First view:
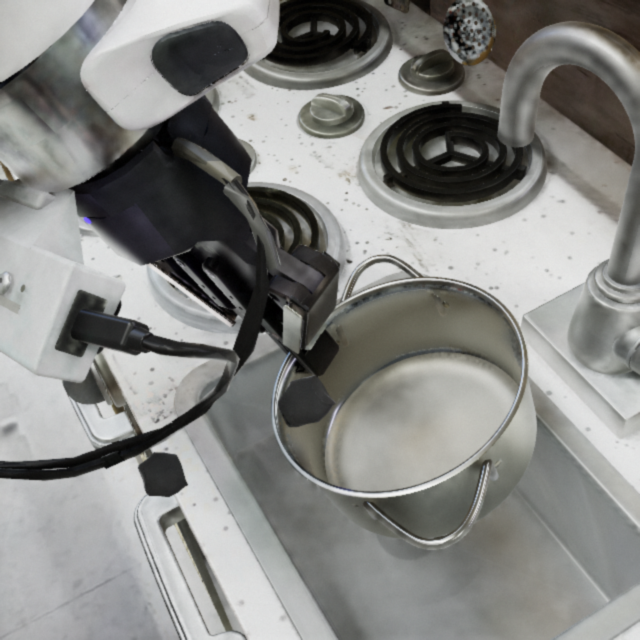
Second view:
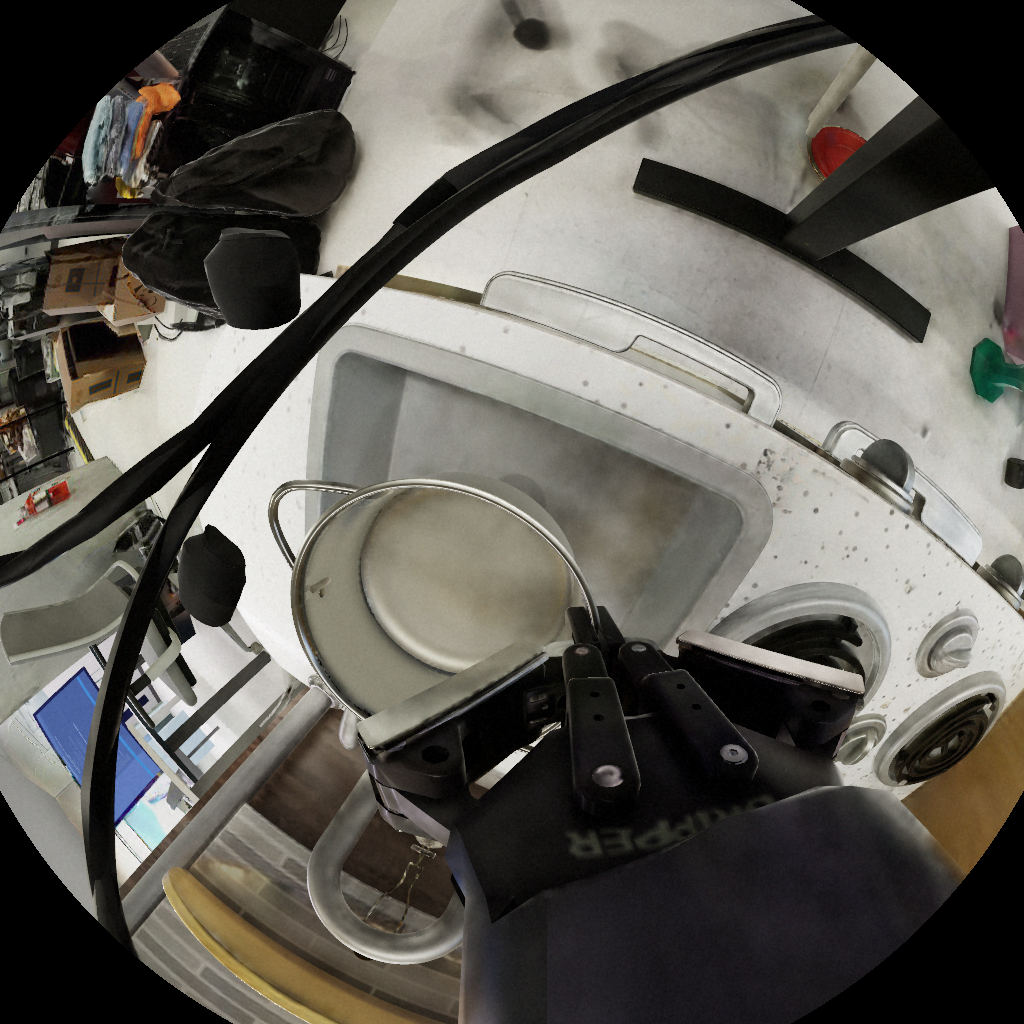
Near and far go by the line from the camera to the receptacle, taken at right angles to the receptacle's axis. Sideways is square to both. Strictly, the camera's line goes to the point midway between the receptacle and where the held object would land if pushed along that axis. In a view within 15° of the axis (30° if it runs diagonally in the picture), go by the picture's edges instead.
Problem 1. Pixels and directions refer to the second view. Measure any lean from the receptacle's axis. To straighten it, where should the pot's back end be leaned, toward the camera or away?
It should be leaned away from the camera.
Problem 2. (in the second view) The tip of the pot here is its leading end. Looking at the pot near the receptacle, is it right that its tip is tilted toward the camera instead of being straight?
No
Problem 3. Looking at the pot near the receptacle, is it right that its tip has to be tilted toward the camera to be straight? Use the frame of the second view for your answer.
Yes
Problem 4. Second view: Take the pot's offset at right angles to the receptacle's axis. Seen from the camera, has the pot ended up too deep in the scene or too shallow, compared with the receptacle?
Too deep
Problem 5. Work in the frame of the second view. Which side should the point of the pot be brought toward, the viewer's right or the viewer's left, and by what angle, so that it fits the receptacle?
The viewer's right, 5°
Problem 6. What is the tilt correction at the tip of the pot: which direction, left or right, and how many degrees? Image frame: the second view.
Right, 5°
